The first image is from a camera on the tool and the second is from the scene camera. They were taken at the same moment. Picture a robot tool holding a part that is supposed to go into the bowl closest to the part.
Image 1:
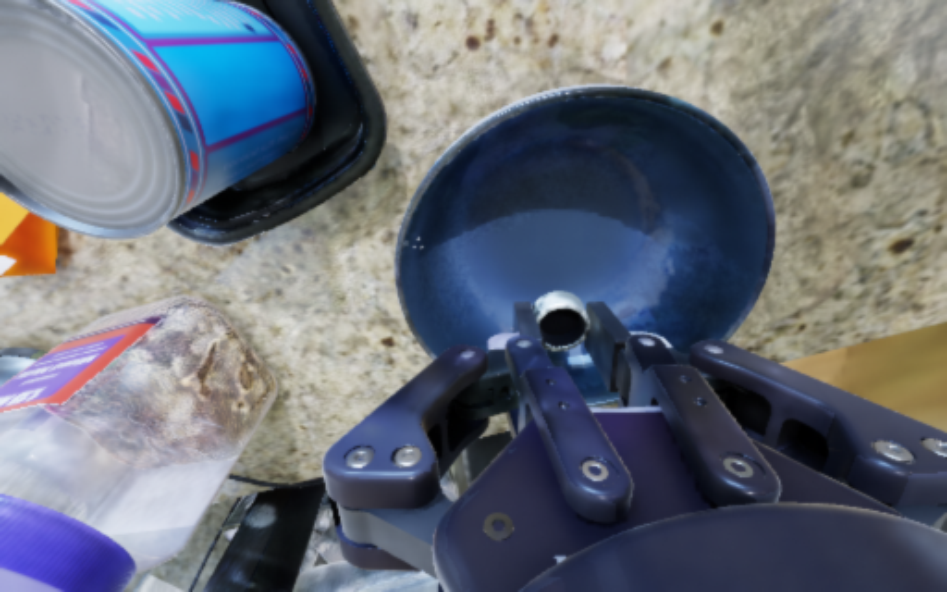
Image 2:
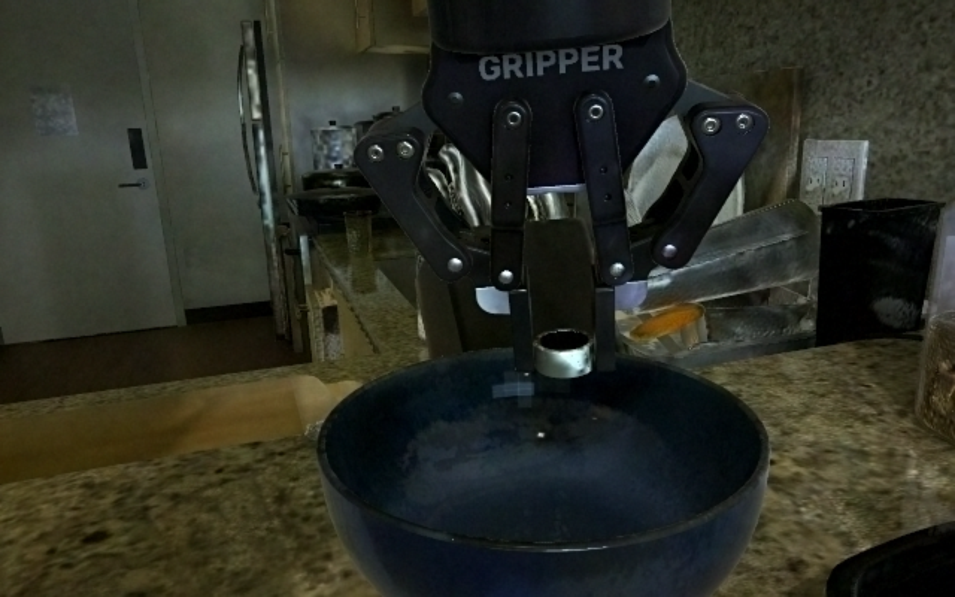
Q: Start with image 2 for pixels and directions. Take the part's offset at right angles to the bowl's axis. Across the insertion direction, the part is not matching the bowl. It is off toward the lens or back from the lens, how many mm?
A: Toward the lens, 3.2 mm.
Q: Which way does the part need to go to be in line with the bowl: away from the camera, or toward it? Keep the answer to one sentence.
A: It needs to go away from the camera.
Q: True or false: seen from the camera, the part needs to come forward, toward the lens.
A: False
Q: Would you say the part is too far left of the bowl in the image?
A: No
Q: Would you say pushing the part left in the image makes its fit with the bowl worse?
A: No
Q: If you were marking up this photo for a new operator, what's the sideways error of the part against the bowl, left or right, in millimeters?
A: Right, 11.6 mm
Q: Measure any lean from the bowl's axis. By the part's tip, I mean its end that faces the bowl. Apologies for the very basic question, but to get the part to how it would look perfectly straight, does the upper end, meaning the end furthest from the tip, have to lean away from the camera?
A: Yes
